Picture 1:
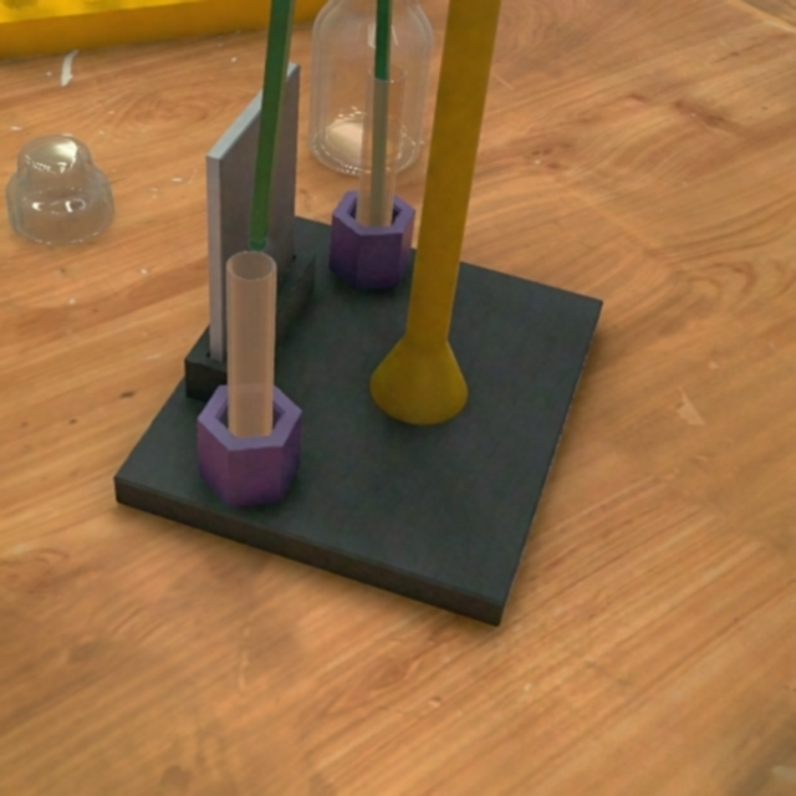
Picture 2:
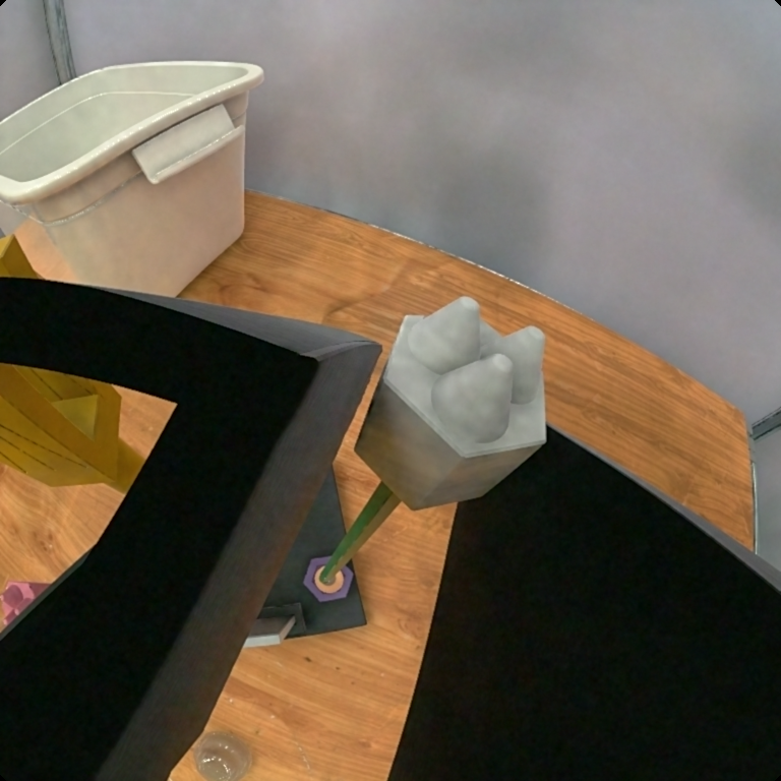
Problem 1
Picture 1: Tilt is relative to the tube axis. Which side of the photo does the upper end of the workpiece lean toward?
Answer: The right.
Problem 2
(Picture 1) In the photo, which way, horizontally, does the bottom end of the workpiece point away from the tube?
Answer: Left
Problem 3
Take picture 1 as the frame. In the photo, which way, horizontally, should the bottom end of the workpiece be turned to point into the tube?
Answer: Right
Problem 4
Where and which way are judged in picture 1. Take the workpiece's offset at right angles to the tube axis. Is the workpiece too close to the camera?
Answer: No.
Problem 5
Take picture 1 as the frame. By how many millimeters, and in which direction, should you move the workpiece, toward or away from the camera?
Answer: 2 mm toward the camera
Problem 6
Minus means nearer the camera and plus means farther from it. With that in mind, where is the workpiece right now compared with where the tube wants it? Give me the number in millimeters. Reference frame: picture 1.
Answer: +2 mm
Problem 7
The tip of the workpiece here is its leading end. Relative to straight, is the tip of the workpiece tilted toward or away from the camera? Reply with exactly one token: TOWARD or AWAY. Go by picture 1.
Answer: AWAY
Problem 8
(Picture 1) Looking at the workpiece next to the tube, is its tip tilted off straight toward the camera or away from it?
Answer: Its tip is tilted off away from the camera.
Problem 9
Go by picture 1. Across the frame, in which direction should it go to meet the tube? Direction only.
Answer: left
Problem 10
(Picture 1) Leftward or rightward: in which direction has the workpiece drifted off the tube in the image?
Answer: Rightward
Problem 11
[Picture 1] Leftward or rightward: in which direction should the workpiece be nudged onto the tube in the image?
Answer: Leftward
